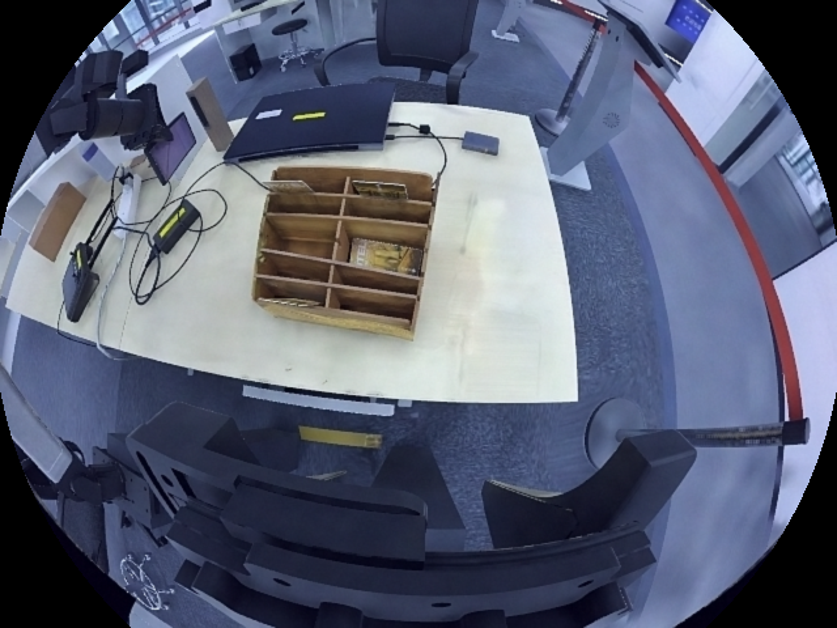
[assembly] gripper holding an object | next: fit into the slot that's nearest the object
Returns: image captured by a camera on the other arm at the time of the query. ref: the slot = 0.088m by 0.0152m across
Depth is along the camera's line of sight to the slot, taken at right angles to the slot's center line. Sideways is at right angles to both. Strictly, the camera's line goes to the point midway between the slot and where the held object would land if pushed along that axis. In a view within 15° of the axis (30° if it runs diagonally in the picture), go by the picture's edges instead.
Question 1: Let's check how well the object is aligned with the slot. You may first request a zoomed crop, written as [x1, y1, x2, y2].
[100, 70, 260, 230]
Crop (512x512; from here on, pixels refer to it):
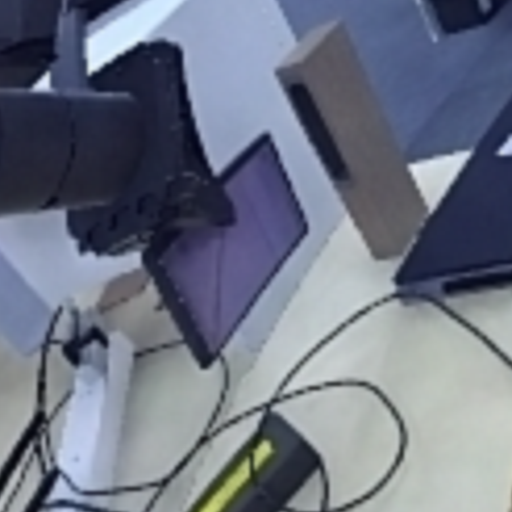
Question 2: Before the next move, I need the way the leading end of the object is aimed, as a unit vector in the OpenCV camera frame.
[-0.18, -0.86, 0.48]
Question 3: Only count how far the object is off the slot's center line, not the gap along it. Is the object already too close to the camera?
No
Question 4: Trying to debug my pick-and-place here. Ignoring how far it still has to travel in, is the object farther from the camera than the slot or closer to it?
Farther
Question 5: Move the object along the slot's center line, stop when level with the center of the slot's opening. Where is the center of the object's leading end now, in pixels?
(311, 148)
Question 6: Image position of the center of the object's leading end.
(285, 181)
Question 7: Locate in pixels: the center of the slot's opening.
(320, 133)
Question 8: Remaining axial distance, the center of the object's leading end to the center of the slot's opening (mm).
Hard to tell from this far: roughly 23 to 96 mm. A closer look would settle it.
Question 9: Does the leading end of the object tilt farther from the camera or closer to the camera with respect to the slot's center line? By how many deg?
16 degrees farther
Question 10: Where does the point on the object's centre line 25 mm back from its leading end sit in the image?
(270, 198)
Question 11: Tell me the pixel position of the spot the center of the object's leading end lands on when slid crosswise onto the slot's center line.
(294, 167)
